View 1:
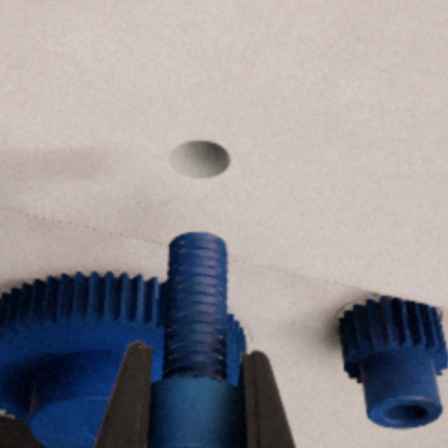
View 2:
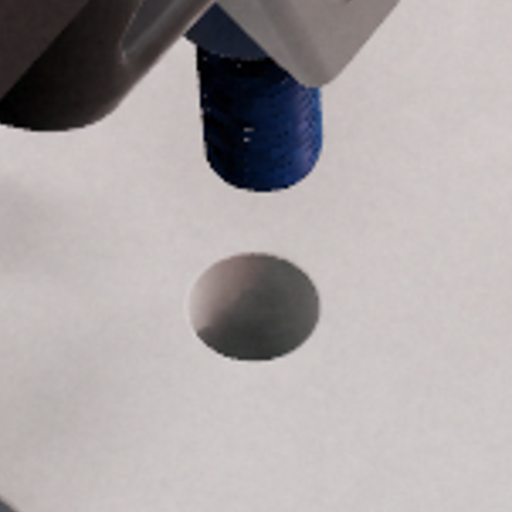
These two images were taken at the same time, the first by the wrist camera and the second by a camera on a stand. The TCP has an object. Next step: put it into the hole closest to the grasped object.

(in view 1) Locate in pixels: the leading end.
(198, 246)
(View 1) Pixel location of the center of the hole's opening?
(199, 160)
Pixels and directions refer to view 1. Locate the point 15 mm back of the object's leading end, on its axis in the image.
(195, 354)
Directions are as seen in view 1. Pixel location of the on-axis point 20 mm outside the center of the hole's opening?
(198, 277)
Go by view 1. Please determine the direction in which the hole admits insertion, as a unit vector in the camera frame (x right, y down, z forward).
[0.04, -0.71, 0.71]
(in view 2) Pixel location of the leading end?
(264, 147)
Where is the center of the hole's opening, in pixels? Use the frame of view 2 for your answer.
(253, 306)
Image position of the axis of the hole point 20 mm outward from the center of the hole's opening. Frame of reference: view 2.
(254, 137)
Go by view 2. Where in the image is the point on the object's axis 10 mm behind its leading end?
(257, 66)
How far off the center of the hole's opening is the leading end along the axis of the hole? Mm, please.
16 mm
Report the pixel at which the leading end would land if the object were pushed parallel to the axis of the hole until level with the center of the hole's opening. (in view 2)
(263, 286)
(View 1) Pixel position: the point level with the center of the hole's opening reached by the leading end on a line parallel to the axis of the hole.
(199, 153)
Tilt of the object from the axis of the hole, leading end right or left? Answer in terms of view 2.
Right
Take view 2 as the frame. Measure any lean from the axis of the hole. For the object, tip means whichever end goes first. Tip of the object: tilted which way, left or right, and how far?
3° to the right
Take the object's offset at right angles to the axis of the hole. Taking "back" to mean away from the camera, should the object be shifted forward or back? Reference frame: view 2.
forward
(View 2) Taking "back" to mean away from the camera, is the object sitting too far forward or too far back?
too far back
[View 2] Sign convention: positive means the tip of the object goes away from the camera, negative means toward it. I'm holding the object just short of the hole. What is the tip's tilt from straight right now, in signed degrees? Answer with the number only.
3
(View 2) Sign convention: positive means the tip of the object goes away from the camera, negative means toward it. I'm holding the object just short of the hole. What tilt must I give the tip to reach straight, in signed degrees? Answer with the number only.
-3
